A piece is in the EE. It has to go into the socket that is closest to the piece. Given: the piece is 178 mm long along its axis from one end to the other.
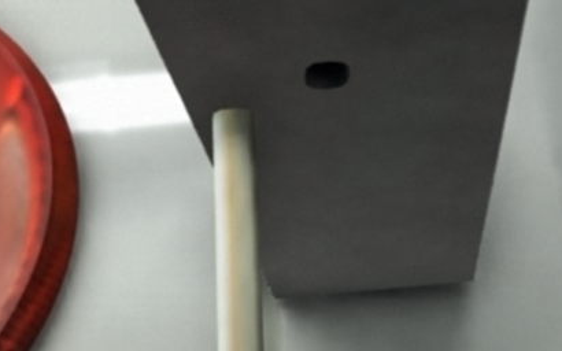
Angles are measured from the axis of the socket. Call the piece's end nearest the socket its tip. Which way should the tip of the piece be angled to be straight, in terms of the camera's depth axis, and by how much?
Away from the camera, 4°

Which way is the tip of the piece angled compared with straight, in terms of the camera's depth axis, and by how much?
Toward the camera, 4°

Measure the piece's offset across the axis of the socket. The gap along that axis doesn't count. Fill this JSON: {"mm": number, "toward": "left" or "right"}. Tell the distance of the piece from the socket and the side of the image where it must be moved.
{"mm": 10, "toward": "right"}

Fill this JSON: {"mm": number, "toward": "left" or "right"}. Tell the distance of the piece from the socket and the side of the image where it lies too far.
{"mm": 10, "toward": "left"}

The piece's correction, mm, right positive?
10 mm

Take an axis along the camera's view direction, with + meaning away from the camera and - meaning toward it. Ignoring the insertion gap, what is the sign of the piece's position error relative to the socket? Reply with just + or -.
-
